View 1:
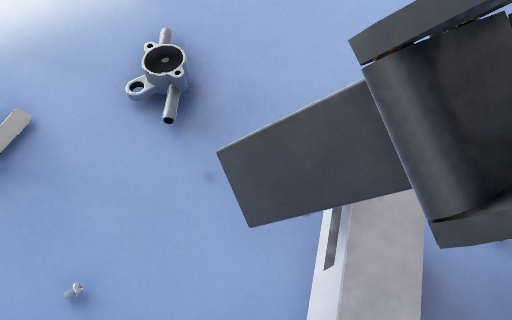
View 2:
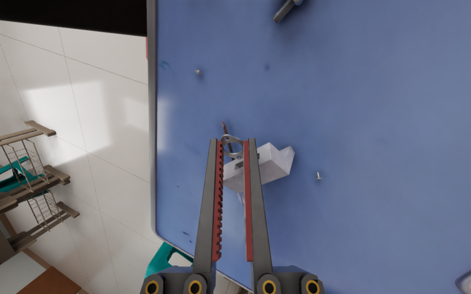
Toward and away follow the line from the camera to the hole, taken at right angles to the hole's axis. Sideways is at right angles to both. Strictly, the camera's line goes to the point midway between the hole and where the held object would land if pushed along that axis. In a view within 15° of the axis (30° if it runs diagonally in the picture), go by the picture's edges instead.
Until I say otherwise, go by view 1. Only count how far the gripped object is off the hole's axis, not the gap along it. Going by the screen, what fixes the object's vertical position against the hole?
Bring it lower
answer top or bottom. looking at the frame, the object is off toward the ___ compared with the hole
top
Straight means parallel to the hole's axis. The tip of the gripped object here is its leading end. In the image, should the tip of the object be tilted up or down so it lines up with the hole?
up
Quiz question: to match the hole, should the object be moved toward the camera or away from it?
Away from it
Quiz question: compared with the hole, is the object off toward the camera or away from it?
Toward it
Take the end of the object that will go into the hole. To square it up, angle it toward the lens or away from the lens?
Away from the lens
